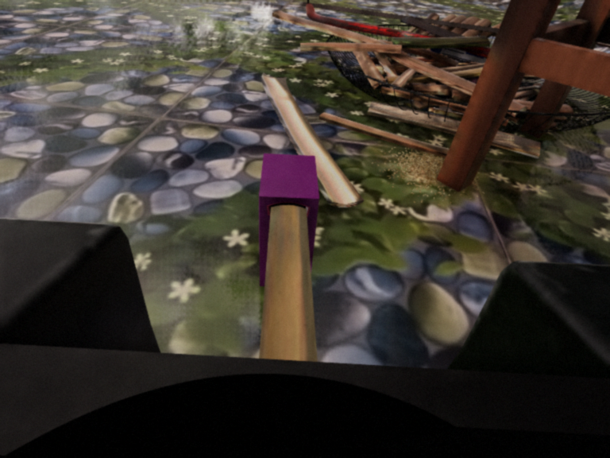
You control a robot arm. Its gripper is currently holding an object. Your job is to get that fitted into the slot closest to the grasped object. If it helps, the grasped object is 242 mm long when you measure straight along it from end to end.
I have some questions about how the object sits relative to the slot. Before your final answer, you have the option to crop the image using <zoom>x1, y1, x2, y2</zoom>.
<zoom>190, 170, 340, 320</zoom>
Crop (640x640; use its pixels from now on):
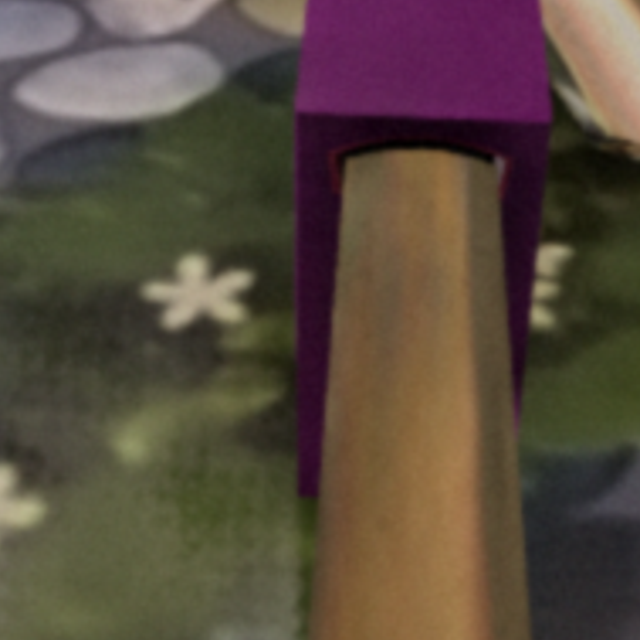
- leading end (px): (421, 169)
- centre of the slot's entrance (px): (420, 166)
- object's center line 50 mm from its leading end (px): (420, 384)
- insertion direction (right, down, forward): [-0.03, -0.63, 0.78]
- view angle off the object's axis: 31 degrees
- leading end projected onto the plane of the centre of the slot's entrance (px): (421, 150)

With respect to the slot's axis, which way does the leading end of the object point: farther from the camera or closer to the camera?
farther

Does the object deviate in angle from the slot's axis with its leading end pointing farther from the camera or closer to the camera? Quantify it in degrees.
farther, 5 degrees

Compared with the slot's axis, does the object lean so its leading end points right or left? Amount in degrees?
0 degrees

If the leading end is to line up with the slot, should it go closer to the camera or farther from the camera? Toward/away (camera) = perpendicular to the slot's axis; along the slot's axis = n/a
farther

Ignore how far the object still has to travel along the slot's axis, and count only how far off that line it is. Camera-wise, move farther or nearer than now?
Farther
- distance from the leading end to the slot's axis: 0.003 m
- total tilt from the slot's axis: 5 degrees
